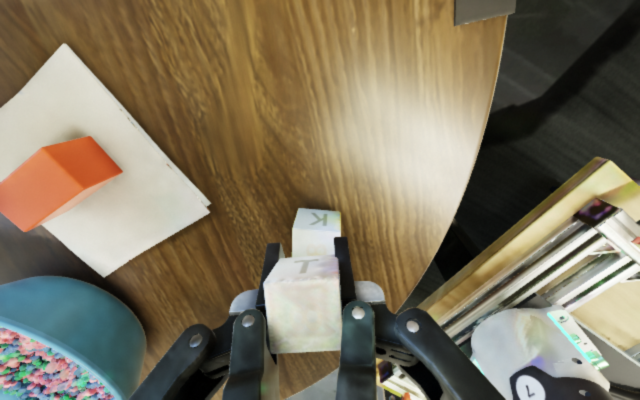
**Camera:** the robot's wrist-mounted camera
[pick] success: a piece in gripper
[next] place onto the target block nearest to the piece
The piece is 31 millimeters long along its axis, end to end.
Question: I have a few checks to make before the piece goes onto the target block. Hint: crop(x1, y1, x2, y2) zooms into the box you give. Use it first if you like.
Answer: crop(180, 160, 420, 400)
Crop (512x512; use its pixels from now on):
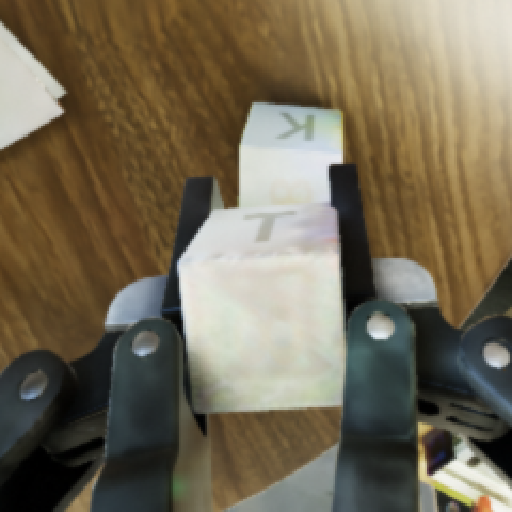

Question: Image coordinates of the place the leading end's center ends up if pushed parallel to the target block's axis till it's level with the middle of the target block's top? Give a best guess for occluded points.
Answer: (290, 182)

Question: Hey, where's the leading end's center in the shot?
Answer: (279, 265)

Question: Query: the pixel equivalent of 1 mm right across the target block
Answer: 3.4

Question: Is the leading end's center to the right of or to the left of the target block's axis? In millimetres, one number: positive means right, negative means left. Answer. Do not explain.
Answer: 0.1

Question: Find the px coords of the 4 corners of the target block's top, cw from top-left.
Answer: (238, 146), (344, 154), (335, 238), (237, 229)

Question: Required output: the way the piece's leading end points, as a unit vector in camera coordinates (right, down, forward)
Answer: [0.06, -0.08, 0.99]

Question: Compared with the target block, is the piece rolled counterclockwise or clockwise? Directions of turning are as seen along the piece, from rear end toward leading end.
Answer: counterclockwise

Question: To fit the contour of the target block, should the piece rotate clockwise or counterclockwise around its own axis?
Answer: clockwise

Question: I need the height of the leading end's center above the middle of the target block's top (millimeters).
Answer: 33.5 mm

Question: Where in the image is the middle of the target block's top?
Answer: (288, 193)

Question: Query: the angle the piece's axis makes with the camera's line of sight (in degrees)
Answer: 22.9 deg

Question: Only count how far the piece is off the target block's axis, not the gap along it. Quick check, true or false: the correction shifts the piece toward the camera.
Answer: False

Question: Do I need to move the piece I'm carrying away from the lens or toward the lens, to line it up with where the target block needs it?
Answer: I need to move it away from the lens.

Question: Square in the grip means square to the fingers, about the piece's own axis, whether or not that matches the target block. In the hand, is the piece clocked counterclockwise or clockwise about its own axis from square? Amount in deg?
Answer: clockwise, 0.9 deg

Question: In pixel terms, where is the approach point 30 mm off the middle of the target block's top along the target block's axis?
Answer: (278, 267)

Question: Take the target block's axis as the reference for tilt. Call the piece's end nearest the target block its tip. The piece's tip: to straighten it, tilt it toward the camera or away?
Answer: Toward, by 20.3°.

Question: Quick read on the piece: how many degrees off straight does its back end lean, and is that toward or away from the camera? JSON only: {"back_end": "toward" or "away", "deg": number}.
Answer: {"back_end": "toward", "deg": 20.3}
